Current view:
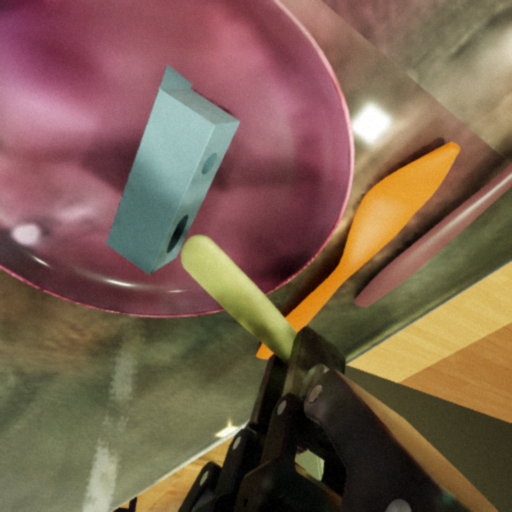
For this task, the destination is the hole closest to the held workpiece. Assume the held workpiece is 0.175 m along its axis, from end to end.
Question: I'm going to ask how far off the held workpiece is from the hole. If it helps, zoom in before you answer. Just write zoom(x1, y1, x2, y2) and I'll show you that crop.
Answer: zoom(120, 180, 310, 370)
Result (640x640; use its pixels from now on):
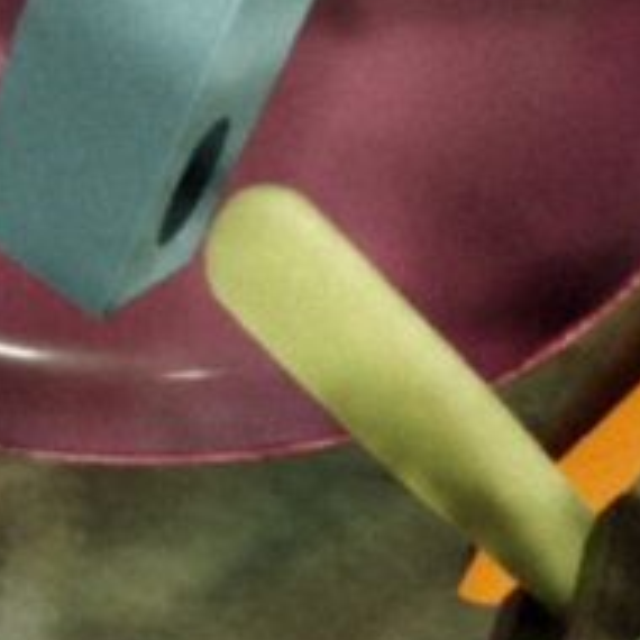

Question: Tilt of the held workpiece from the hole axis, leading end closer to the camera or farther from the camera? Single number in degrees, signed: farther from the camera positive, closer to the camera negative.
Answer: +2

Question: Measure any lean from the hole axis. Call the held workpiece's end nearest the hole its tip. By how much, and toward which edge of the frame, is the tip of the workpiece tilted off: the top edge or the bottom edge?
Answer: 10° toward the top edge

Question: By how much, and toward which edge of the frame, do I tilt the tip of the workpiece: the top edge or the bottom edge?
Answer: 10° toward the bottom edge

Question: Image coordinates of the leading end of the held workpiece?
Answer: (221, 209)

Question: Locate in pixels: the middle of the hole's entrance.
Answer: (193, 183)

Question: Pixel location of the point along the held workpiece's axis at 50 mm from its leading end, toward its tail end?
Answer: (492, 487)

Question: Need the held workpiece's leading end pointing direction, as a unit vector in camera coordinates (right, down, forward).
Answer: [-0.70, -0.69, 0.16]

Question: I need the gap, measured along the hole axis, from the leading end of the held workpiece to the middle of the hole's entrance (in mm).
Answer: 4.5 mm

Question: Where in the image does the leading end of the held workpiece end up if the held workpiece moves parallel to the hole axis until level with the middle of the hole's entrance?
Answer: (194, 189)
